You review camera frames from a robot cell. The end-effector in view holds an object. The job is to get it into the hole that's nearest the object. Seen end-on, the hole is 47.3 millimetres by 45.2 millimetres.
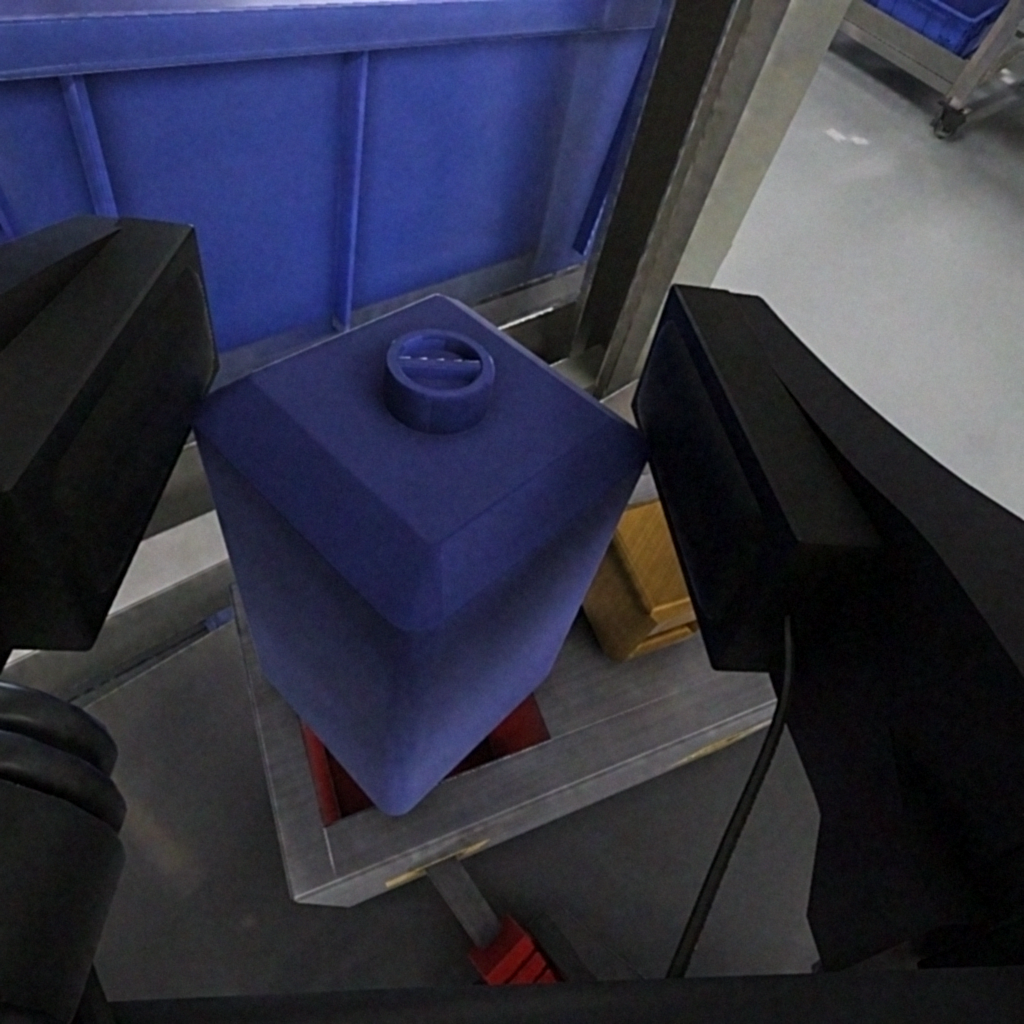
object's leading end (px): (409, 664)
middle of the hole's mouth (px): (410, 675)
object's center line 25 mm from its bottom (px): (415, 601)
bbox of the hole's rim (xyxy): [274, 555, 550, 826]
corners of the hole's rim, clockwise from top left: (274, 612), (478, 555), (550, 739), (323, 826)
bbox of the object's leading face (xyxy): [251, 543, 556, 826]
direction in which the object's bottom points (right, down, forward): [-0.16, 0.62, 0.76]
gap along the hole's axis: 7 mm
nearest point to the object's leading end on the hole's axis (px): (410, 664)
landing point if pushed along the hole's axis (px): (409, 675)
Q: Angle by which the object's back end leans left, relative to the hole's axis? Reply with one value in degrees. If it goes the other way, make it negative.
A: -1
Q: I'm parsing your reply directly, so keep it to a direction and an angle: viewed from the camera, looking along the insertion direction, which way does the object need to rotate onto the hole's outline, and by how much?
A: clockwise 24°
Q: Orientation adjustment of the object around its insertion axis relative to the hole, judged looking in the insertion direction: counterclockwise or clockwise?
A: clockwise
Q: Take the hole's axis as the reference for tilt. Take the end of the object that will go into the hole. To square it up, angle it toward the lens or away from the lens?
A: Away from the lens
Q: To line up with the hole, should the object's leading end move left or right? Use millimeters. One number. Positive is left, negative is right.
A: 0
